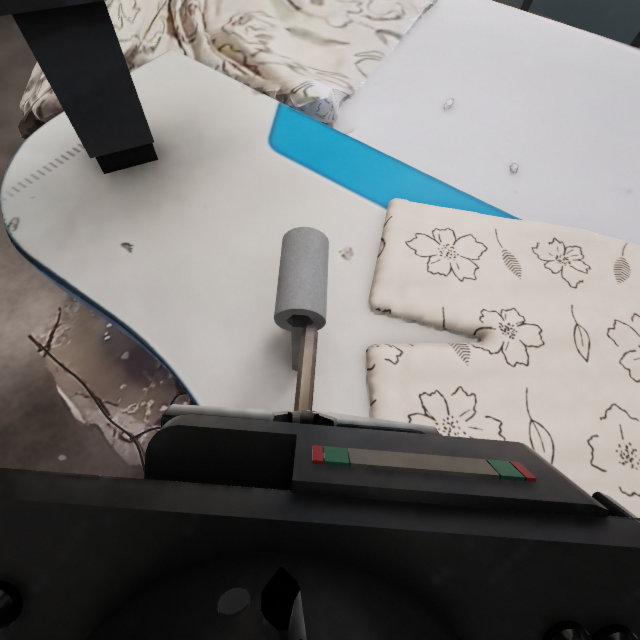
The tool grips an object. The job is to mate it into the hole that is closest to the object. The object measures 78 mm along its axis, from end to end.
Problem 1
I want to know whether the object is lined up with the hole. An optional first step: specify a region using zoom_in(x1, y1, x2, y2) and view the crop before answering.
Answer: zoom_in(240, 300, 360, 420)
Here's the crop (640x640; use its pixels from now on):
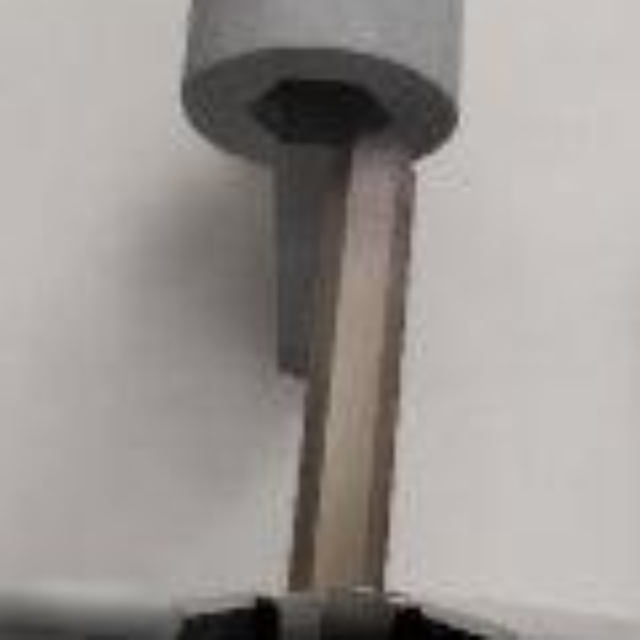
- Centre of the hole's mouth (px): (320, 114)
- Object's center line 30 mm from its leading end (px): (342, 522)
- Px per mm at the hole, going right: 13.0
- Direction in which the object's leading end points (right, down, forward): [0.07, -0.87, 0.49]
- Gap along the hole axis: 1.4 mm
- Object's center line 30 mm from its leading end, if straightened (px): (353, 524)
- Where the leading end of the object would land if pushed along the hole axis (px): (376, 132)
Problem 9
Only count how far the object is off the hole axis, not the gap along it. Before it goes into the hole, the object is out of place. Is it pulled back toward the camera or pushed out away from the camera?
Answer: Pushed out
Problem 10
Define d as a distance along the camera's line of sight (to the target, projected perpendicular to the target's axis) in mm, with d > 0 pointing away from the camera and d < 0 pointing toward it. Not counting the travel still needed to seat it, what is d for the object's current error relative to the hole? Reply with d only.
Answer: 2.3
